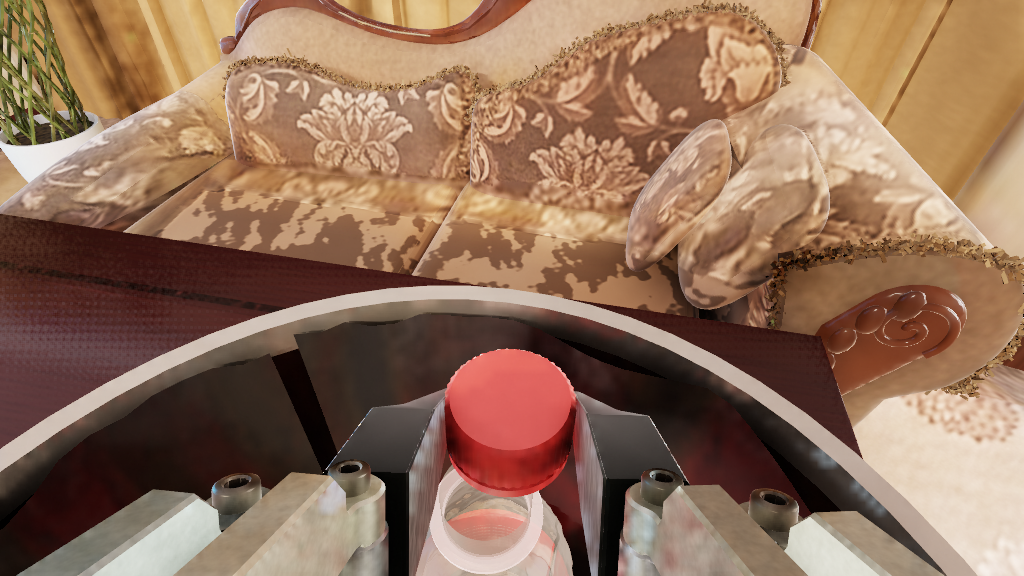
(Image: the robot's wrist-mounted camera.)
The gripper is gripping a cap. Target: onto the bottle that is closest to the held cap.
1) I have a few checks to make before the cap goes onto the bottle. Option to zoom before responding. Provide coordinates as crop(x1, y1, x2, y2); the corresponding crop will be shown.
crop(370, 296, 650, 576)
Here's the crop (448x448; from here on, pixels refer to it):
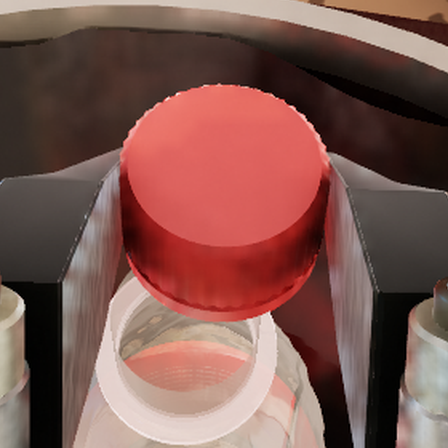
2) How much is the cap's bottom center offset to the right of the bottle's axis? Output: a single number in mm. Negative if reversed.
6
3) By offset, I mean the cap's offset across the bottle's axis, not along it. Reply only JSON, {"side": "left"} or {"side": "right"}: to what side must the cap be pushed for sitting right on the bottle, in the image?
{"side": "left"}
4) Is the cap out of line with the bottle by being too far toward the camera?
No
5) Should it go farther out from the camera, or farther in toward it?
Farther in toward the camera, 4 mm.
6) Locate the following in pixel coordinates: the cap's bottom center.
[221, 226]
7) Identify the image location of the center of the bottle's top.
[186, 342]
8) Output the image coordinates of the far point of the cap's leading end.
[220, 145]
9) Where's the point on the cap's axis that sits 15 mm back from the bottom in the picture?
[224, 169]
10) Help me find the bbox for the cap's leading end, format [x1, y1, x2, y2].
[123, 146, 320, 322]
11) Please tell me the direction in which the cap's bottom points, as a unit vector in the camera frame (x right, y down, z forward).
[-0.03, 0.74, 0.67]
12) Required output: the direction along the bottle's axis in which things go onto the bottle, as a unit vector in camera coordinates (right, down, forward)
[-0.02, 0.74, 0.67]
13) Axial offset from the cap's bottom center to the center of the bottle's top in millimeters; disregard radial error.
32 mm
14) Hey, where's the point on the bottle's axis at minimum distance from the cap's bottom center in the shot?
[184, 247]
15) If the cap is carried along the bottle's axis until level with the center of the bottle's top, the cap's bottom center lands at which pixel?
[218, 322]
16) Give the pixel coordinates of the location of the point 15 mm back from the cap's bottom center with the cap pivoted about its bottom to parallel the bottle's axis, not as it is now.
[223, 168]
